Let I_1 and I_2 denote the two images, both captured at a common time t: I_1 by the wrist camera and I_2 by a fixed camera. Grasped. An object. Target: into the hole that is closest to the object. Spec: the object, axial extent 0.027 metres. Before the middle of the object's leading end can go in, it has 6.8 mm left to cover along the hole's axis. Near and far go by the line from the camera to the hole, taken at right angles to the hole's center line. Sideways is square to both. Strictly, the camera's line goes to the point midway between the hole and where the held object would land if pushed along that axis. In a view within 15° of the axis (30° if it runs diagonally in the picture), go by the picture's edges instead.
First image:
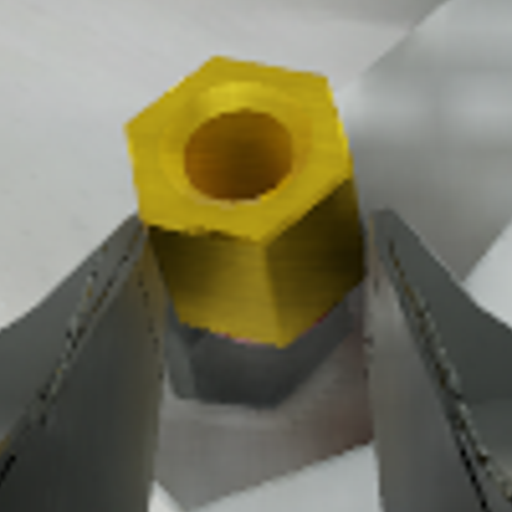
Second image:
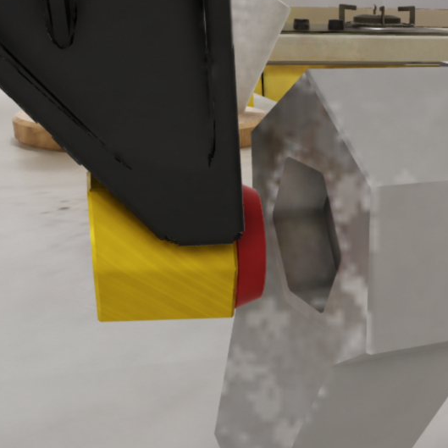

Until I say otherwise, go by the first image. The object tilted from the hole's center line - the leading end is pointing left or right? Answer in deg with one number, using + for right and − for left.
-9
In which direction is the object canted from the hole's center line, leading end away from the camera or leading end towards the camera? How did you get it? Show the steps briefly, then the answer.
Leading end at (267, 277)
20 mm back along its center line: (244, 181)
If it were straight, that would be at (202, 174)
The difference has a component of 25.0 px towards the camera
At about 6.63 px/mm, that's 25.0 / 6.63 = 3.8 mm
Its tail end leans asin(3.8 / 20) = 11° that way, so its leading end points away from the camera
Answer: Away
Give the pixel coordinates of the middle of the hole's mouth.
(252, 319)
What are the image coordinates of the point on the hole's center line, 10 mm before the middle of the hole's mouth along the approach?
(222, 274)
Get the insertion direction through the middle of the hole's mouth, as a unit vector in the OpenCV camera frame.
[0.32, 0.59, 0.74]
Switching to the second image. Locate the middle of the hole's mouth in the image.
(304, 235)
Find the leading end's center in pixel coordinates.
(258, 244)
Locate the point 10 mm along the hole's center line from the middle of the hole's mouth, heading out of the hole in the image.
(249, 241)
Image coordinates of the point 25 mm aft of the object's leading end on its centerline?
(105, 245)
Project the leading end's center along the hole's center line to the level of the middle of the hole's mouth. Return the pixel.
(294, 240)
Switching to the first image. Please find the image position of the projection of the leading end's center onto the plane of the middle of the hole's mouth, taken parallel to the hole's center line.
(286, 308)
